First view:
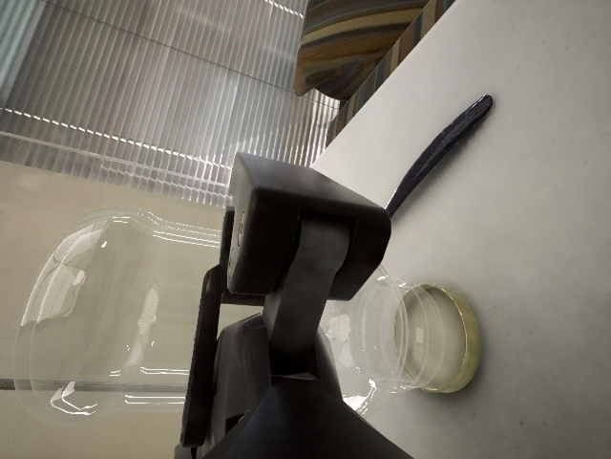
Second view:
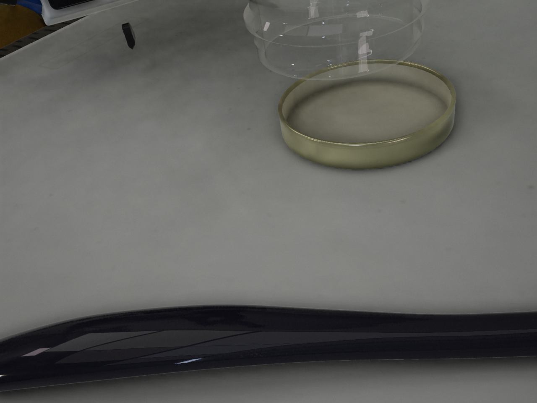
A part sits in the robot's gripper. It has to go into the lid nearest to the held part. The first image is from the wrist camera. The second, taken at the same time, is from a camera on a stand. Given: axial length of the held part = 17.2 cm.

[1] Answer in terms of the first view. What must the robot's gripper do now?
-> Move the part 9.2 mm away from the camera. Then push it straight in.
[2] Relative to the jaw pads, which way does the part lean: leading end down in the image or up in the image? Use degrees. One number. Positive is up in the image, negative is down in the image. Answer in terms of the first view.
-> -1
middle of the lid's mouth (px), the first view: x=423, y=334
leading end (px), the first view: x=408, y=332
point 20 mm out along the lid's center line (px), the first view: x=398, y=331
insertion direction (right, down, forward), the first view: [0.94, 0.20, 0.29]
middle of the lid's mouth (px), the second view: x=364, y=96
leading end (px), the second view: x=337, y=44
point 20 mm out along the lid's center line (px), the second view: x=361, y=46
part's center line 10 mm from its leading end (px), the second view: x=335, y=17
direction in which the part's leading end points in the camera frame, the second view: [0.15, 0.78, 0.60]
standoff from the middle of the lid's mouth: 19.9 mm
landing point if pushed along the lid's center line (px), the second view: x=341, y=94
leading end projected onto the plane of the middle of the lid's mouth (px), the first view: x=434, y=335
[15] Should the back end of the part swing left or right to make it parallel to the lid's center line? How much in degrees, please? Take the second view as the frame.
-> 0 deg
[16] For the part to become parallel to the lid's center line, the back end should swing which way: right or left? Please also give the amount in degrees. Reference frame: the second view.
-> 0 deg
